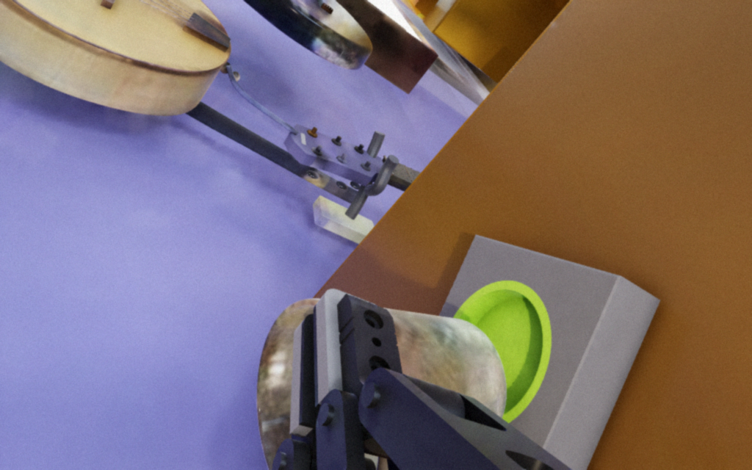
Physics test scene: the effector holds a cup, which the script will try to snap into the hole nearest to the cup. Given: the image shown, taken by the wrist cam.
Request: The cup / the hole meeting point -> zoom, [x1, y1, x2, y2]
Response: [350, 200, 610, 460]
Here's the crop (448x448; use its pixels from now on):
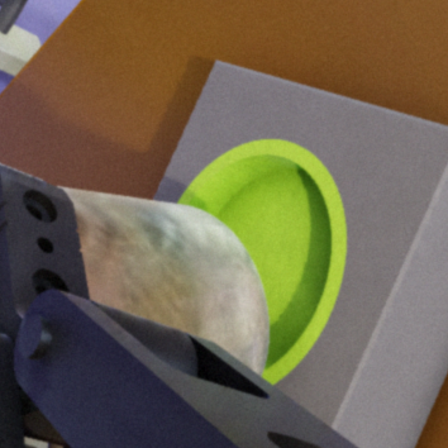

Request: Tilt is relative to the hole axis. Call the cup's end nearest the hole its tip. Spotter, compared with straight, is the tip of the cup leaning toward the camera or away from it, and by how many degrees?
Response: Away from the camera, 10°

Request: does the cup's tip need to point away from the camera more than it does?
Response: no
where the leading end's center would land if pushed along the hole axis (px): [231, 327]

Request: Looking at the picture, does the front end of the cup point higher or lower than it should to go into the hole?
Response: higher

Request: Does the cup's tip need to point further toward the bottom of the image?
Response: Yes
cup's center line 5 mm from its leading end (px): [175, 316]
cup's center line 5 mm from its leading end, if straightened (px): [174, 307]
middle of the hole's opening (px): [239, 263]
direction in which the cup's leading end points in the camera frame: [0.75, 0.01, 0.66]
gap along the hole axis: 15.4 mm

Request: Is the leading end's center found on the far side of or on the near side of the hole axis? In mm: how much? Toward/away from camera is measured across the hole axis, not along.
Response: 4.4 mm to the near side
